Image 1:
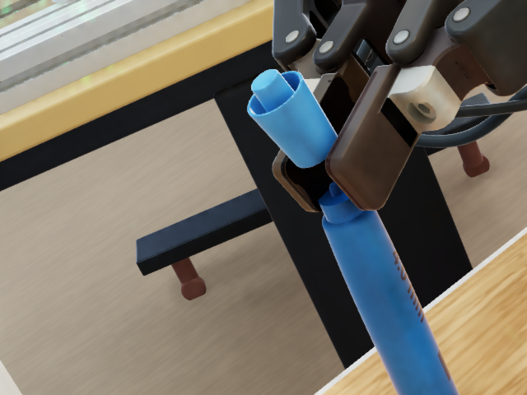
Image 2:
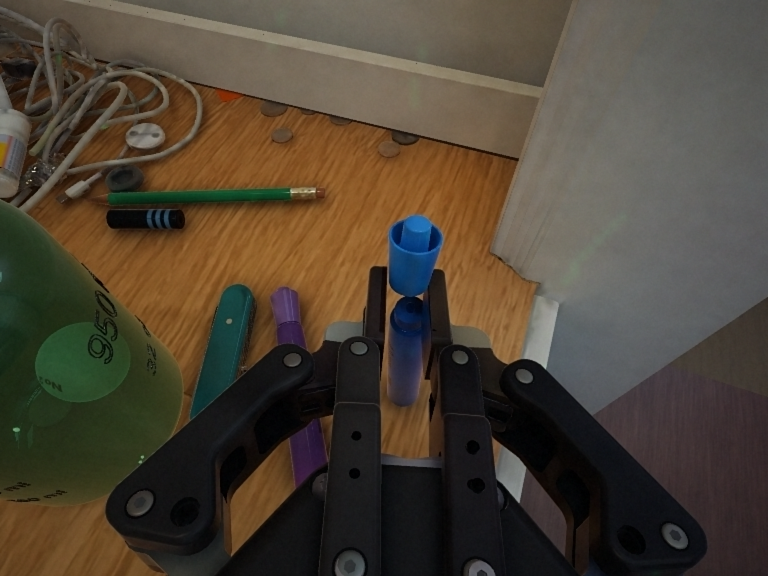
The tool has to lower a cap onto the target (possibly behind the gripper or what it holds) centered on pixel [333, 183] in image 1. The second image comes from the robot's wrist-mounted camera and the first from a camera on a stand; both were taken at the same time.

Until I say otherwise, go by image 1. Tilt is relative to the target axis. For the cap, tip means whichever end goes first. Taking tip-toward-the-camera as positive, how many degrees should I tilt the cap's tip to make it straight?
5 degrees

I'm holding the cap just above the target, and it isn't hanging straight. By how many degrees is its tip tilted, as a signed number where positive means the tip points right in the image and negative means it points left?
11°

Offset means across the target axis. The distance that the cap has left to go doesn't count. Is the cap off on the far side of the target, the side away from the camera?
No
